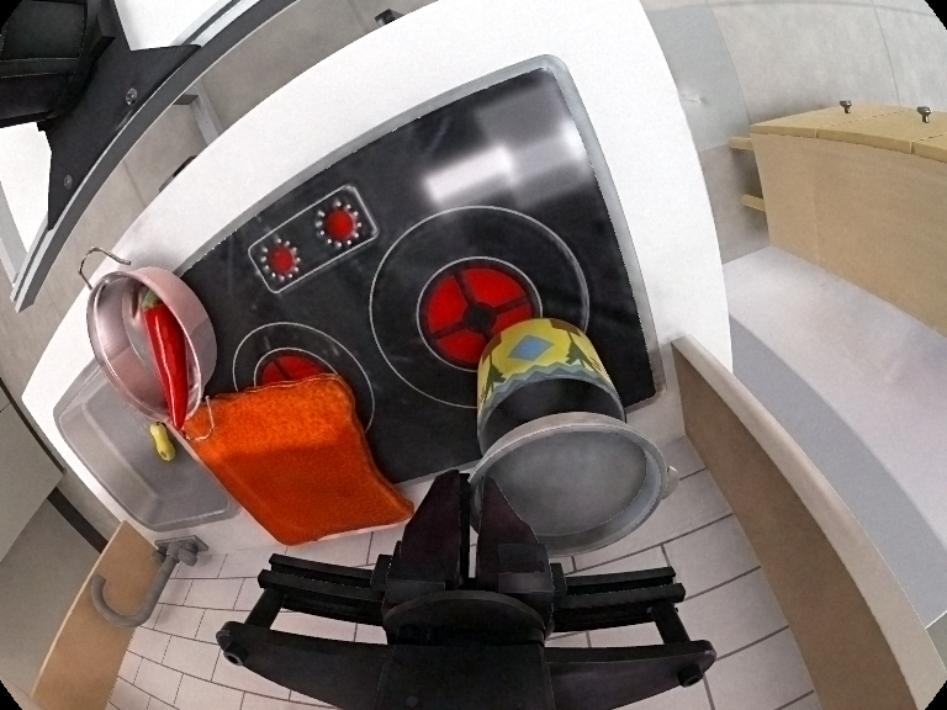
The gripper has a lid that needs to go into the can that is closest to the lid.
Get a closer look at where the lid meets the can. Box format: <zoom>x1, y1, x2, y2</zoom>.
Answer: <zoom>320, 220, 710, 610</zoom>
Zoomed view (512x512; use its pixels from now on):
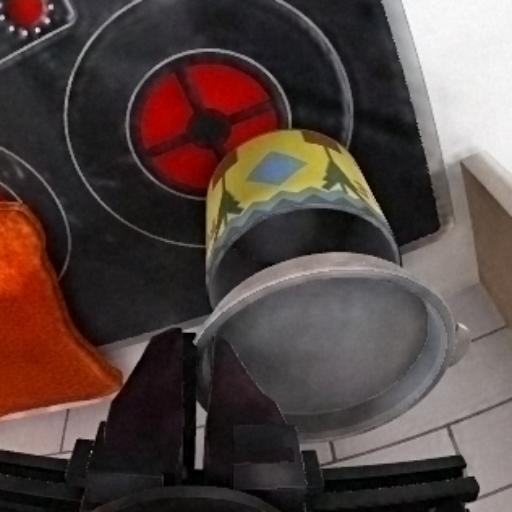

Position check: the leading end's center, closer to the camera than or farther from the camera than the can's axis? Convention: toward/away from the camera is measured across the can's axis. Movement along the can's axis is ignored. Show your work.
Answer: Leading end at (320, 343), can at (306, 287)
Gap along the axis ≈ 35.1 mm
Pushed straight in, it lands at (300, 257)
Its miss has a component of 30.0 px closer to the camera
Scale that way ≈ 2.43 px/mm
Offset = 30.0 / 2.43 = 12.3 mm
Answer: closer

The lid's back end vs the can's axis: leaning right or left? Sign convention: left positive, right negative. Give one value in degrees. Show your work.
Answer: Leading end at (320, 343)
10 mm back along its center line: (325, 374)
If it were straight, that would be at (326, 374)
The difference has a component of 1.0 px left
At about 4.26 px/mm, that's 1.0 / 4.26 = 0.2 mm
Its back end leans asin(0.2 / 10) = 1° that way, so its leading end points right
Answer: 1
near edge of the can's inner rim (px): (288, 212)
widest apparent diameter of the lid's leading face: 231 px
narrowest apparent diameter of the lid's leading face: 154 px
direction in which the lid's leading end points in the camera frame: [0.03, -0.49, 0.87]
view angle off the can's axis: 43 deg
